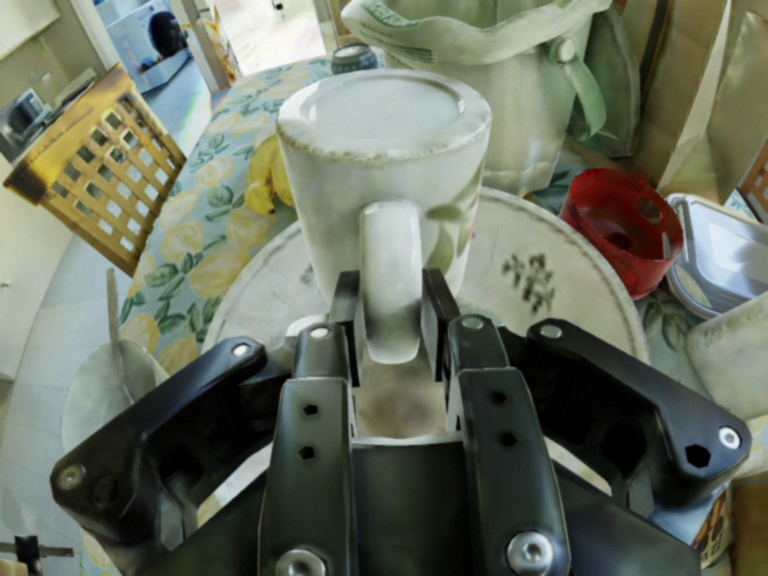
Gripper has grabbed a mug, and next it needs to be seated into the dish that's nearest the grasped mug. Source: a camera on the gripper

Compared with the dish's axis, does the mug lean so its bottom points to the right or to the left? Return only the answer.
left
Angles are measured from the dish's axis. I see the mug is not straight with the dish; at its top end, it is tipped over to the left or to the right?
It is tipped to the right.
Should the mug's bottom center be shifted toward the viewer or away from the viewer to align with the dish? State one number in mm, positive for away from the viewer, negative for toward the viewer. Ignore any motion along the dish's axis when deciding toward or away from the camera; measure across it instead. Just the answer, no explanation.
-33.6
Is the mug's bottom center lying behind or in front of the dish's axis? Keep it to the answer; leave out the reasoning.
behind
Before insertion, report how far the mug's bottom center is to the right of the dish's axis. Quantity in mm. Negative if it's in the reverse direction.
-6.2
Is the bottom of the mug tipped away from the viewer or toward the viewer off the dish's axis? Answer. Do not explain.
toward
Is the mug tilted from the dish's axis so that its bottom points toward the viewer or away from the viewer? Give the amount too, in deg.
toward, 3°
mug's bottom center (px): (389, 265)
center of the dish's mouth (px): (418, 354)
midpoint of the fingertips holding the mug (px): (391, 293)
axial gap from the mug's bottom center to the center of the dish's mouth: 55.2 mm
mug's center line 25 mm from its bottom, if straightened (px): (382, 236)
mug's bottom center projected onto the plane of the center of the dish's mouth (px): (400, 312)
